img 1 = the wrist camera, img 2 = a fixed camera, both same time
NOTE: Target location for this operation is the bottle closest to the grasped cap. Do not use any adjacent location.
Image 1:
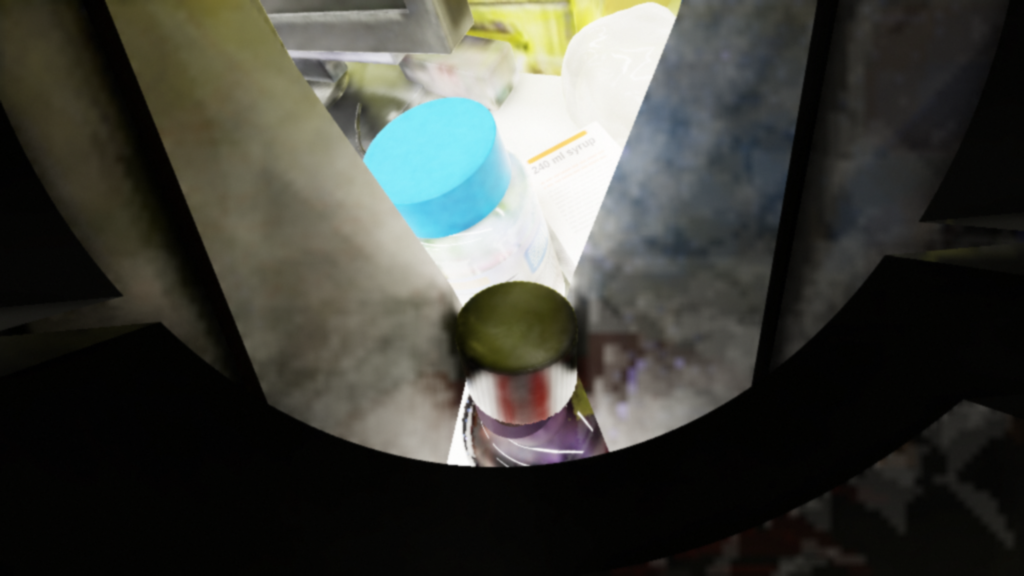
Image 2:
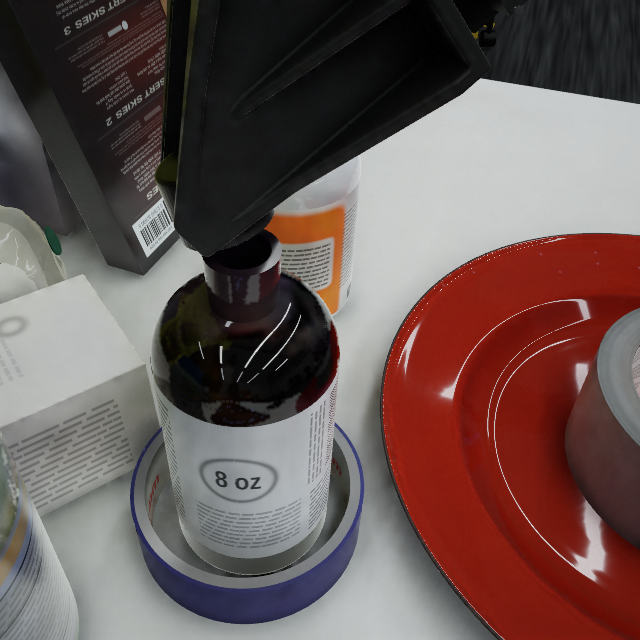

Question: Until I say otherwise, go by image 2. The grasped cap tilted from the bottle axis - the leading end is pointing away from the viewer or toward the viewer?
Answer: Toward
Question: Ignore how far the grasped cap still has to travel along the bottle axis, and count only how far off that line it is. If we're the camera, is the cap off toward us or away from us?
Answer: away from us
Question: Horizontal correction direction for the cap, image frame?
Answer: right
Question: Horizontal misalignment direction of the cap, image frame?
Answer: left
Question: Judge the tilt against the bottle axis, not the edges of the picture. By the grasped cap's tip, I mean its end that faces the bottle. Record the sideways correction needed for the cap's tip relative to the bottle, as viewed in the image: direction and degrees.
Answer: Left, 17°
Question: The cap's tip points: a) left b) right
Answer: b
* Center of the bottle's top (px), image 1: (515, 394)
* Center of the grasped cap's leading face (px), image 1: (521, 374)
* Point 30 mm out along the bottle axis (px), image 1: (475, 354)
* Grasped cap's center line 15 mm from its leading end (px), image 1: (517, 335)
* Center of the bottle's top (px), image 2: (241, 249)
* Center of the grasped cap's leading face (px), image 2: (228, 223)
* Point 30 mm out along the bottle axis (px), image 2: (237, 154)
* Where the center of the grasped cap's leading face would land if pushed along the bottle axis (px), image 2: (229, 243)
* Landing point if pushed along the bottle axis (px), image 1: (527, 381)
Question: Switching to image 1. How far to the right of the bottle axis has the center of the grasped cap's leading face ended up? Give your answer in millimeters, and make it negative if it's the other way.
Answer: +3.4
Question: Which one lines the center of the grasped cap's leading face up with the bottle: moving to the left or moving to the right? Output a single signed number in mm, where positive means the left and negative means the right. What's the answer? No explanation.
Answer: +3.4
